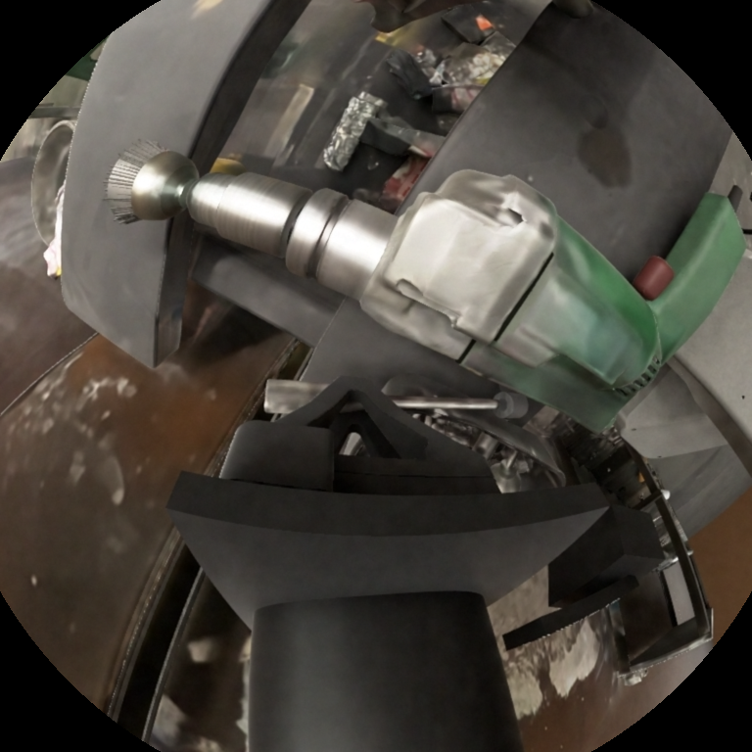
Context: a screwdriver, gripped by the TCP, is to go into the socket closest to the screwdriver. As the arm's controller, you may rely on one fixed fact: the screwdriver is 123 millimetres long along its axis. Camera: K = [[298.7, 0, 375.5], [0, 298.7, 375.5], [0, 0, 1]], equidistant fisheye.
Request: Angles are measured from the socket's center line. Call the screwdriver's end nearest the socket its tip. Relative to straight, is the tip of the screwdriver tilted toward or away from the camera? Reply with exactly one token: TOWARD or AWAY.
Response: TOWARD
